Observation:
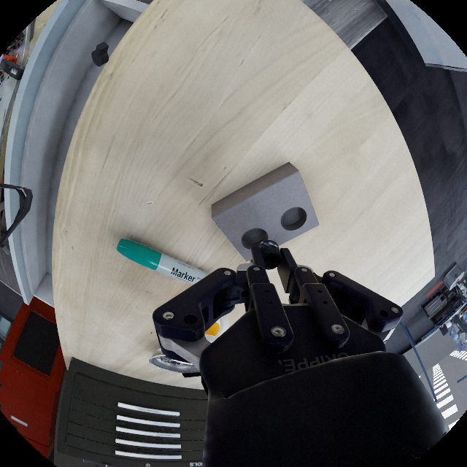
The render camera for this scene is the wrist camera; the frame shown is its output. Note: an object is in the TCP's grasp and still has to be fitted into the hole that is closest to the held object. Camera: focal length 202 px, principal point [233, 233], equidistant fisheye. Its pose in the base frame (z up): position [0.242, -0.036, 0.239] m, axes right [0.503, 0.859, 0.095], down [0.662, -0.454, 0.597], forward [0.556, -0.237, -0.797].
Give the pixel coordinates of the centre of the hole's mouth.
[254, 239]
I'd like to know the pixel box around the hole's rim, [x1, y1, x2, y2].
[241, 228, 268, 249]
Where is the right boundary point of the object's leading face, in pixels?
[278, 246]
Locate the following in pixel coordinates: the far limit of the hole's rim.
[258, 249]
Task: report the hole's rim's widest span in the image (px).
27 px
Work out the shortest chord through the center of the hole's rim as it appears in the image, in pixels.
21 px
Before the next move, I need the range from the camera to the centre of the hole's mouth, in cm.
19.1 cm
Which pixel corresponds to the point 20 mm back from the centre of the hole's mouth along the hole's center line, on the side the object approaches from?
[258, 253]
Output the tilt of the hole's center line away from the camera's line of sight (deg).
40°
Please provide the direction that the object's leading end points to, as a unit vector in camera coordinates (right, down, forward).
[0.03, -0.53, 0.85]
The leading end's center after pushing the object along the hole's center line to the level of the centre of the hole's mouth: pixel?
[263, 238]
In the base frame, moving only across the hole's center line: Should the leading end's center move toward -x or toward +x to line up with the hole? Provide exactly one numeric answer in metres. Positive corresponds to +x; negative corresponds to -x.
-0.003
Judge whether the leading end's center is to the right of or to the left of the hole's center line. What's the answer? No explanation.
right
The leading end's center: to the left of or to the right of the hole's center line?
right
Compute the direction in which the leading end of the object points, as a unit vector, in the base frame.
[0.14, 0.07, -0.99]
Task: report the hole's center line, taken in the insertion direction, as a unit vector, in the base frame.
[0.00, 0.00, -1.00]
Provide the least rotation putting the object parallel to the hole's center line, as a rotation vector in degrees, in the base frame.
[-4, 8, 0]
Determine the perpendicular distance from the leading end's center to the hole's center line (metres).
0.009 m
